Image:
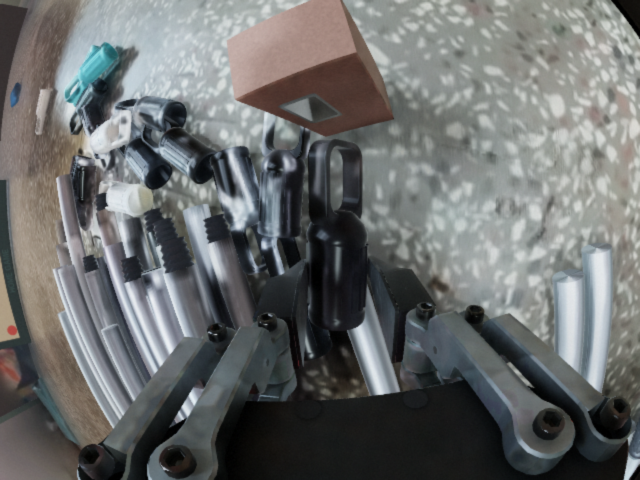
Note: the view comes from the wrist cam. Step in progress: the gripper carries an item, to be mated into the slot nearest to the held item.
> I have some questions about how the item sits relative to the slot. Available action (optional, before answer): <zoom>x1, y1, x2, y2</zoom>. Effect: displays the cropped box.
<zoom>220, 10, 570, 360</zoom>
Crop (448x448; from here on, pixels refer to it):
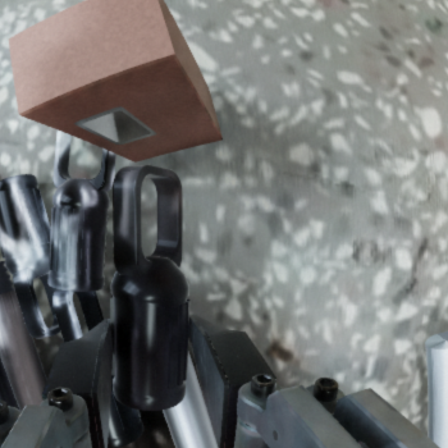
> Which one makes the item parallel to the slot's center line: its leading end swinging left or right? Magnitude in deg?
13.0 degrees left
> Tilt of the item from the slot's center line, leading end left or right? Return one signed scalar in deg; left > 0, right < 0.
-13.0
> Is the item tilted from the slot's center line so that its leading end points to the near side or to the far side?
near side
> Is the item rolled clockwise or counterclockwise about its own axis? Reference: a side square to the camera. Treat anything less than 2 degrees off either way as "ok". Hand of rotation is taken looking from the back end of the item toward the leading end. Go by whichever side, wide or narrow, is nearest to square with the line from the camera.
counterclockwise
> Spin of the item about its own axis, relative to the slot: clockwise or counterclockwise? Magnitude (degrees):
17.9 degrees counterclockwise
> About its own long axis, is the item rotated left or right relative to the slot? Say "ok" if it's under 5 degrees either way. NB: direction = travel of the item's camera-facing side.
left
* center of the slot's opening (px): [119, 128]
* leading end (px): [149, 167]
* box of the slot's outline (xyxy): [80, 110, 152, 143]
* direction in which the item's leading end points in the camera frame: [0.02, -0.98, -0.22]
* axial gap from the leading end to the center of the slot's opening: 15.5 mm
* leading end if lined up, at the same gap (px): [128, 170]
